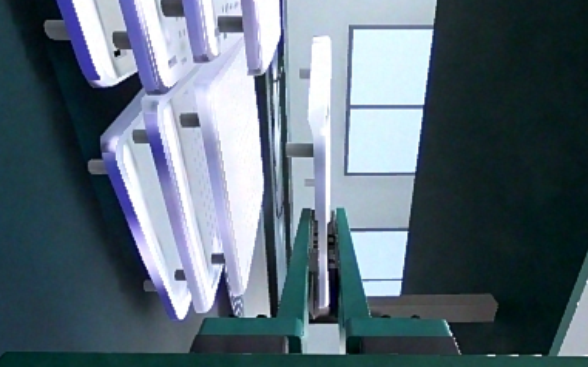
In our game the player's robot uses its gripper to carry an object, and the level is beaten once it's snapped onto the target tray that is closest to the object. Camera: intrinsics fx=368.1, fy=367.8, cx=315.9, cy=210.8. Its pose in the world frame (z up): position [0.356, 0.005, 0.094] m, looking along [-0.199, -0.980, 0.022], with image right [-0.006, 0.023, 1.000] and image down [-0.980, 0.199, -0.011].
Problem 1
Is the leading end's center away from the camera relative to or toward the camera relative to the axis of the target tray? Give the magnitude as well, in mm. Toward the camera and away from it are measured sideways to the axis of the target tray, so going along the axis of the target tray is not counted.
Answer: Hard to tell from this view: probably between 26.0 mm toward and 2.0 mm toward. A closer look or another angle would help.
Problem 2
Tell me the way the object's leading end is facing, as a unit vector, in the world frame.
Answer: [0.01, -0.06, -1.00]
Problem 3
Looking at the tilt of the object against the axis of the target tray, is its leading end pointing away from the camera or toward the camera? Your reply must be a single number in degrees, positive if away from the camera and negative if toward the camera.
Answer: +3.4
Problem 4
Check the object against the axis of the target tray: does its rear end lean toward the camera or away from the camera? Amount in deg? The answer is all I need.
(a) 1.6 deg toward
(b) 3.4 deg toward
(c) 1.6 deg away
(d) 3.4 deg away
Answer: b
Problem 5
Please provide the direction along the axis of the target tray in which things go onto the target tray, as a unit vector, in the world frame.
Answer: [0.00, 0.00, -1.00]
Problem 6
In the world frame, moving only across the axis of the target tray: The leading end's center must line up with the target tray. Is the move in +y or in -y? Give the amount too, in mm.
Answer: Hard to tell from this view: probably between 20.0 mm -y and 3.0 mm +y. I'd look again from closer, or from another side.
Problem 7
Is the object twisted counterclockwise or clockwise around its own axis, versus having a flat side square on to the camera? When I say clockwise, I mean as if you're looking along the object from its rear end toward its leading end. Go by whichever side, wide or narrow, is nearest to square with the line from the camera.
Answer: Counterclockwise
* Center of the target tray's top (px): [247, 158]
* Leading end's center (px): [298, 170]
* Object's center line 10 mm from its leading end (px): [315, 170]
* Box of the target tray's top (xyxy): [210, 34, 264, 304]
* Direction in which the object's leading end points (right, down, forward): [-1.00, -0.01, 0.04]
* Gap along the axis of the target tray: 30.0 mm
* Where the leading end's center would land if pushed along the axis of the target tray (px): [246, 171]
